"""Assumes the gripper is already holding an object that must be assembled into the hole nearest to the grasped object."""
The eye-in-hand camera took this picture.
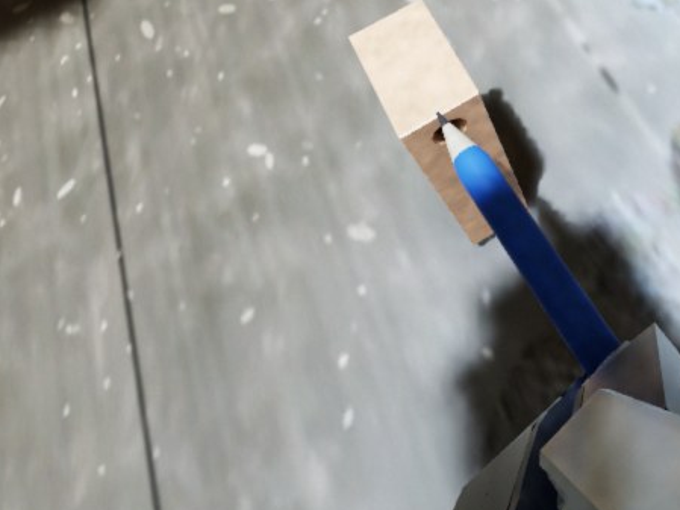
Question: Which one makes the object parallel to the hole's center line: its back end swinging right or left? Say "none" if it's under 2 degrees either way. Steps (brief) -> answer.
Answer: Leading end at [437, 112]
50 mm back along its center line: [579, 323]
If it were straight, that would be at [560, 334]
The difference has a component of 21.9 px right
At about 6.05 px/mm, that's 21.9 / 6.05 = 3.6 mm
Its back end leans asin(3.6 / 50) = 4° that way, so its leading end points left
Answer: Left
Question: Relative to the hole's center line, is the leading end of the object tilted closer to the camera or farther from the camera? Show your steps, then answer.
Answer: Leading end at [437, 112]
50 mm back along its center line: [579, 323]
If it were straight, that would be at [560, 334]
The difference has a component of 2.4 px farther from the camera
At about 1.41 px/mm, that's 2.4 / 1.41 = 1.7 mm
Its back end leans asin(1.7 / 50) = 2° that way, so its leading end points closer to the camera
Answer: Closer
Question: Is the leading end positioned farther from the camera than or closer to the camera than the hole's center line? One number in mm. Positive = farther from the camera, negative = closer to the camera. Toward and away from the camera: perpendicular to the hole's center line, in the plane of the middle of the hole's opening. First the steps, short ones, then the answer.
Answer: Leading end at [437, 112], hole at [450, 131]
Gap along the axis ≈ 0.1 mm
Pushed straight in, it lands at [437, 112]
Its miss has a component of 23.3 px closer to the camera
Scale that way ≈ 2.4 px/mm
Offset = 23.3 / 2.4 = 9.7 mm
Answer: -9.7
